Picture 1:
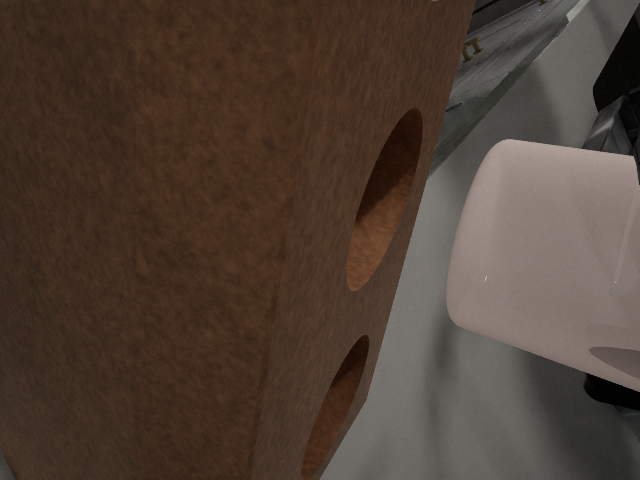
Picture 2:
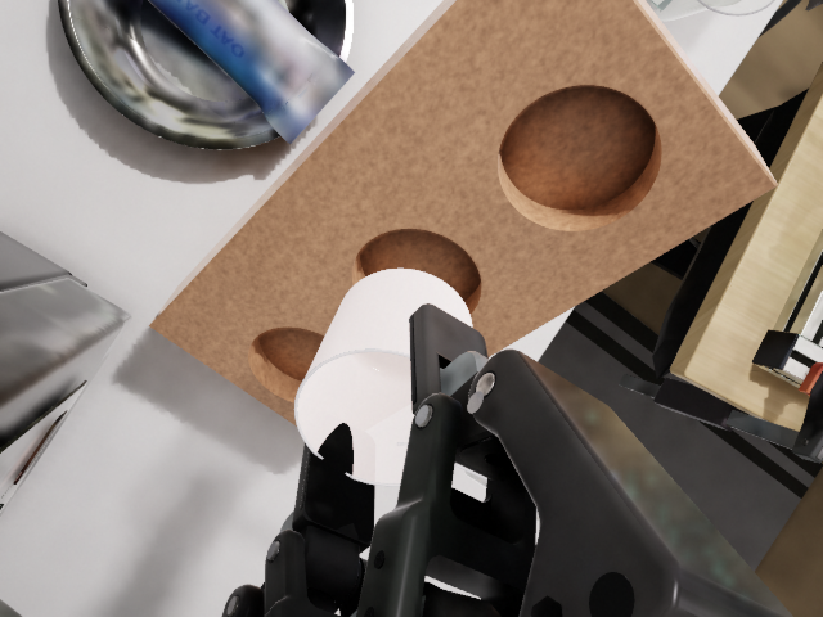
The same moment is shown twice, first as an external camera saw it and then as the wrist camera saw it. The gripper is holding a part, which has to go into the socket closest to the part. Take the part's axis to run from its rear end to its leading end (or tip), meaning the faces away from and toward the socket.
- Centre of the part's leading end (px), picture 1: (474, 231)
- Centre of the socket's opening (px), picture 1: (387, 202)
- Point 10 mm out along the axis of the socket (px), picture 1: (425, 215)
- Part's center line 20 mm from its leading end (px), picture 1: (565, 254)
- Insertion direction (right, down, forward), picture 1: [-0.89, -0.34, 0.31]
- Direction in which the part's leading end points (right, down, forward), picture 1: [-0.87, -0.25, 0.42]
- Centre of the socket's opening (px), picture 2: (415, 284)
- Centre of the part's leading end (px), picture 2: (405, 323)
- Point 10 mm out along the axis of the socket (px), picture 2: (411, 301)
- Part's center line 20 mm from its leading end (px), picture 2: (397, 360)
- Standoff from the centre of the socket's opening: 22.0 mm
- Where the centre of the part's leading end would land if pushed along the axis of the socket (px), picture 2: (415, 283)
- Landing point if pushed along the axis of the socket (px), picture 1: (387, 201)

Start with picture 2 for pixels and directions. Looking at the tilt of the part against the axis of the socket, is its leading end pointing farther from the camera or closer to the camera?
Farther

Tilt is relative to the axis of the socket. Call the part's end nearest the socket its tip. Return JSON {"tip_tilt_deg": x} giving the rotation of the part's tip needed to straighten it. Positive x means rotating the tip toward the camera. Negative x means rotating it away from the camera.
{"tip_tilt_deg": 8}

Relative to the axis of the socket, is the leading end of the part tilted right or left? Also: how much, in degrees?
1 degree left

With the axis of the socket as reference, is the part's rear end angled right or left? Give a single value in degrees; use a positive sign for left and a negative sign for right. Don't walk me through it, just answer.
-1
